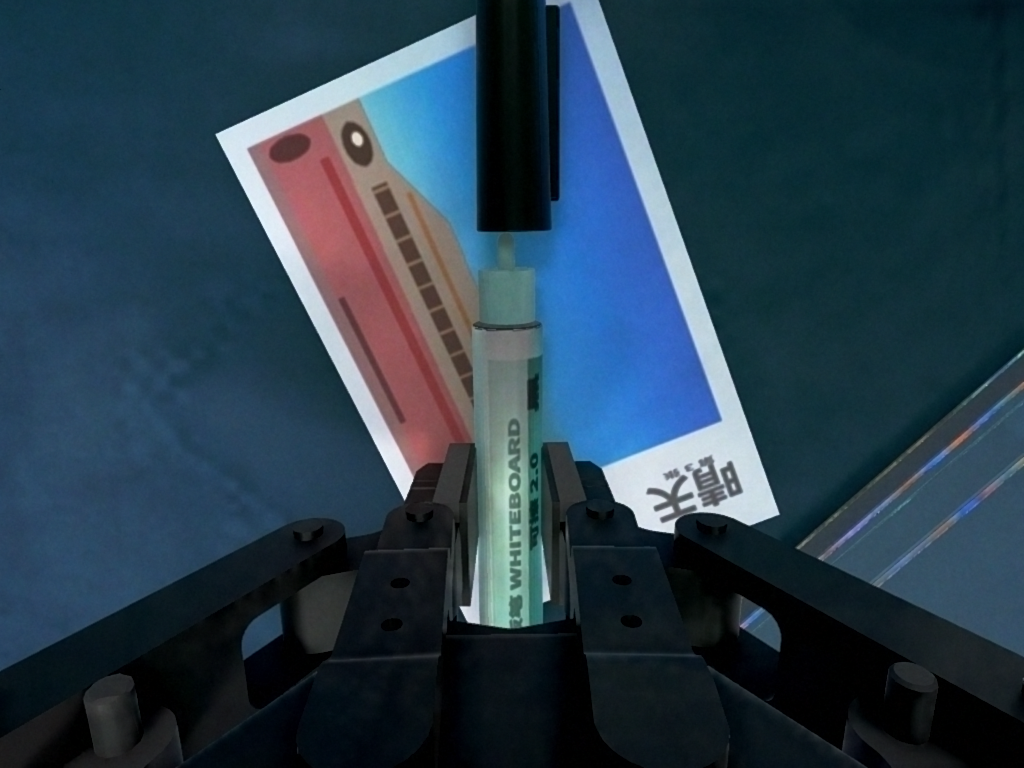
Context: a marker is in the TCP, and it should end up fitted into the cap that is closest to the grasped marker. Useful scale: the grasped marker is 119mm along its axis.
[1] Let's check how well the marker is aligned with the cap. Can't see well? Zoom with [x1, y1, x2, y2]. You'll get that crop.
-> [420, 210, 640, 430]
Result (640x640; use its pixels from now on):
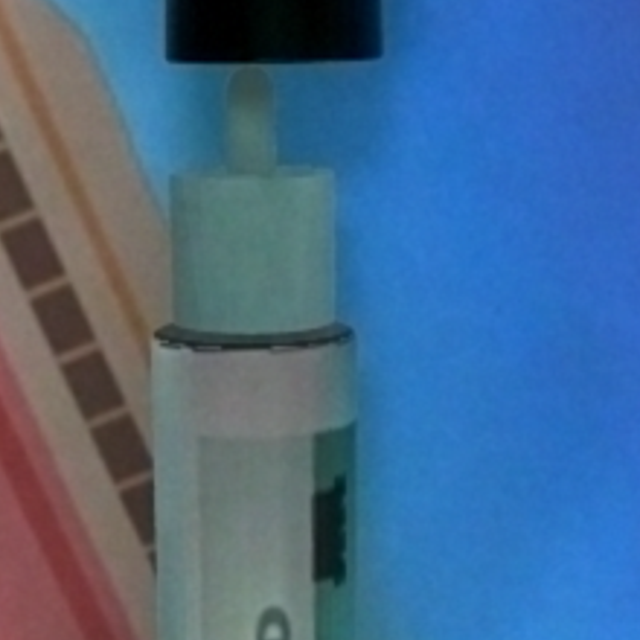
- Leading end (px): [250, 65]
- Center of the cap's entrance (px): [274, 60]
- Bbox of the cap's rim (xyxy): [181, 57, 367, 63]
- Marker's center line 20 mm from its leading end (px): [253, 331]
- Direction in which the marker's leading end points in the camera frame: [-0.01, -0.97, -0.25]
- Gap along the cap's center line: 0 mm
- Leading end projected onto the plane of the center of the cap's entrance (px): [250, 60]
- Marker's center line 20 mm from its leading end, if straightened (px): [255, 331]

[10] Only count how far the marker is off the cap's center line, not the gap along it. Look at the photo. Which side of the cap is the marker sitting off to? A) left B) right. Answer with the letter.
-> A

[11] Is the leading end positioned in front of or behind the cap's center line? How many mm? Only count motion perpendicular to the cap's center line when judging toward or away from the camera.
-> Unclear from this view: somewhere between 24 mm in front and 4 mm behind. I'd look again from closer, or from another side.
